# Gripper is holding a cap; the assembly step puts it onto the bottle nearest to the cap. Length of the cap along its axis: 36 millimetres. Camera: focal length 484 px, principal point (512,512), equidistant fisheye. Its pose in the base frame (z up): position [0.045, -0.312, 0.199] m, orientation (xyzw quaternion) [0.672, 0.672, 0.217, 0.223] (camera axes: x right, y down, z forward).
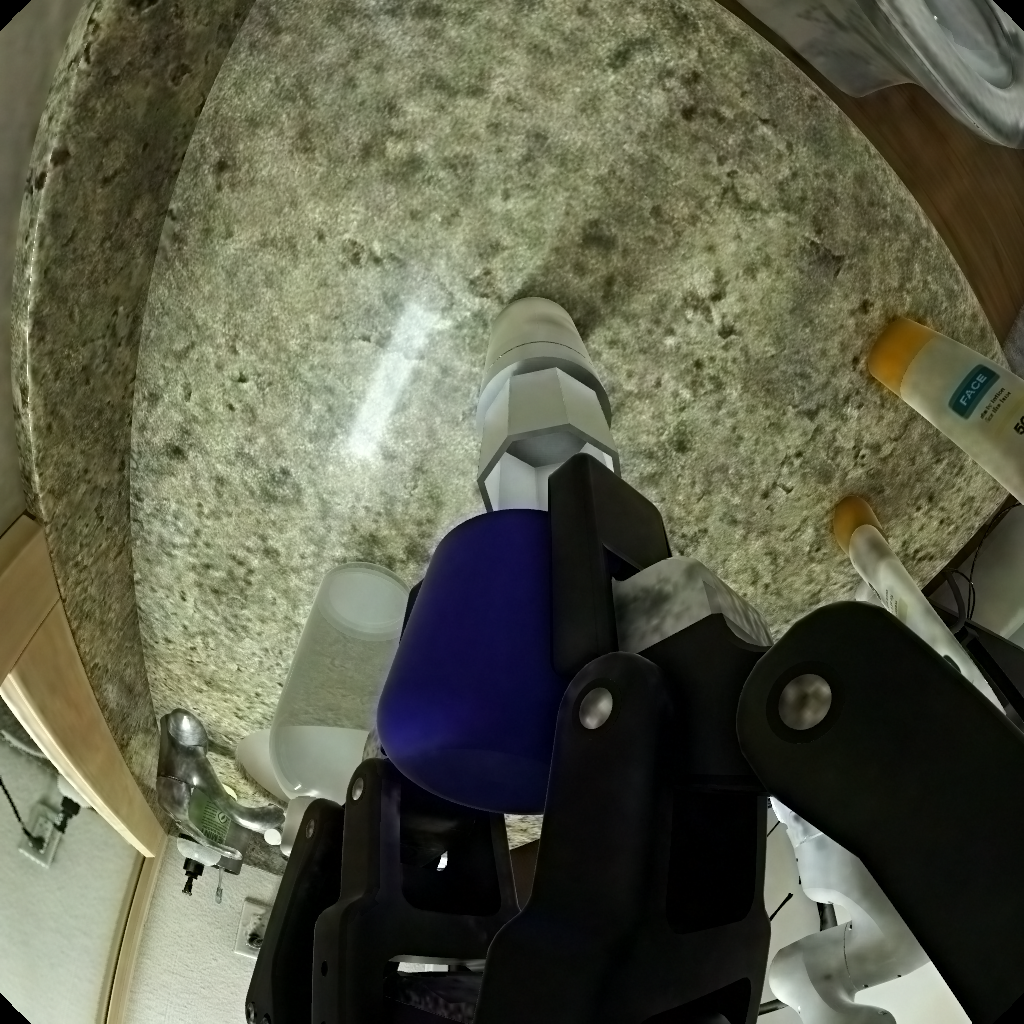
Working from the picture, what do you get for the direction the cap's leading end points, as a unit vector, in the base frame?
[0.01, 0.13, -0.99]

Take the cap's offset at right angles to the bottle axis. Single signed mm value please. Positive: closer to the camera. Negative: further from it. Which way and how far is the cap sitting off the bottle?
-7.0

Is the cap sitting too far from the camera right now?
Yes

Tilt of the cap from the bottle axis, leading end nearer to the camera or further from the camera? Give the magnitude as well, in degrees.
further, 1 degree

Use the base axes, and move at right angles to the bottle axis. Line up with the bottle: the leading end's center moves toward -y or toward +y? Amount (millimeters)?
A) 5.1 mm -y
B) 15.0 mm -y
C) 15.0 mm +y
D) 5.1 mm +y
D

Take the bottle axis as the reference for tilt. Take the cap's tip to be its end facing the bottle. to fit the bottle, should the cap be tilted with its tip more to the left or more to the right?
left

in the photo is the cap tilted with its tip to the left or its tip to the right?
right

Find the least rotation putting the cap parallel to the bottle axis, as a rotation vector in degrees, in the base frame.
[-8, 0, 0]
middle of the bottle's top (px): (552,491)
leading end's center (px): (529,592)
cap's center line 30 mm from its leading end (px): (503,745)
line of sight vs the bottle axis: 34 degrees
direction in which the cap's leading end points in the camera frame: [0.14, -0.58, 0.80]
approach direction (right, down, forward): [0.01, -0.59, 0.81]
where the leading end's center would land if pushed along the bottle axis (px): (527,520)
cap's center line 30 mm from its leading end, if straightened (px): (532,747)
